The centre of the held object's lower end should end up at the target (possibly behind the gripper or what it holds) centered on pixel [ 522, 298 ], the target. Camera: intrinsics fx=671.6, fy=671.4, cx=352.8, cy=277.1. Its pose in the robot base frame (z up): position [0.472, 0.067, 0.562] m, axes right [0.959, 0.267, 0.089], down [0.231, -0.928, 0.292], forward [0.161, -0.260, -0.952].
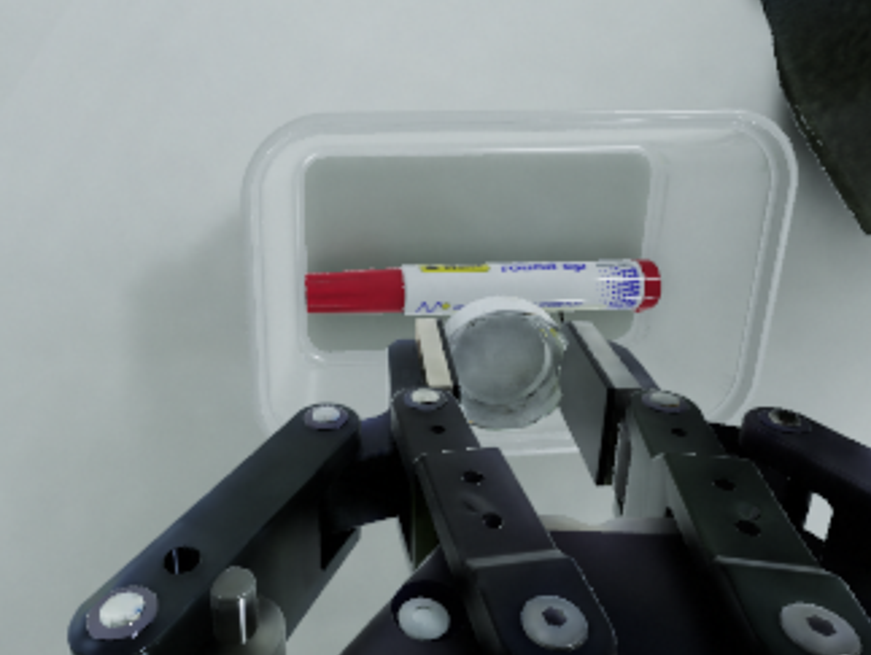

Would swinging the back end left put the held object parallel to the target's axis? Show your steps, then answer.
Leading end at (497, 354)
10 mm back along its center line: (505, 373)
If it were straight, that would be at (510, 371)
The difference has a component of 5.0 px left
At about 4.15 px/mm, that's 5.0 / 4.15 = 1.2 mm
Its back end leans asin(1.2 / 10) = 7° that way, so its leading end points right
Answer: No
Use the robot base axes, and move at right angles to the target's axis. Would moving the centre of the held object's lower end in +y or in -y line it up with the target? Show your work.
Move right ≈ 21.7 mm, along [0.96, 0.27, 0.00]
Move down in the image ≈ 1.3 mm, along [0.27, -0.96, 0.00]
y: 21.7 × 0.27 + 1.3 × -0.96 = 4.6 mm
Answer: +y
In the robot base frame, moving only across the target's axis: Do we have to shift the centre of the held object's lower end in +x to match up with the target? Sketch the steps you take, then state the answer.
Move right ≈ 21.7 mm, along [0.96, 0.27, 0.00]
Move down in the image ≈ 1.3 mm, along [0.27, -0.96, 0.00]
x: 21.7 × 0.96 + 1.3 × 0.27 = 21.2 mm
Answer: Yes
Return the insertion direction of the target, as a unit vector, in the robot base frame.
[0.00, 0.00, -1.00]
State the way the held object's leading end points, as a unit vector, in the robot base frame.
[0.11, 0.07, -0.99]
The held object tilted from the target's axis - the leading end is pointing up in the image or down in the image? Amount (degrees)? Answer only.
Up, 2°
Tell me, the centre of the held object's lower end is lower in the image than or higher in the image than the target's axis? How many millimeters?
Higher, 1.3 mm
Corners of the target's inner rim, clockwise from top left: (248, 125), (801, 118), (742, 436), (265, 462)
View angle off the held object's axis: 28°
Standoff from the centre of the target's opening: 45.5 mm
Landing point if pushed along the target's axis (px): (455, 296)
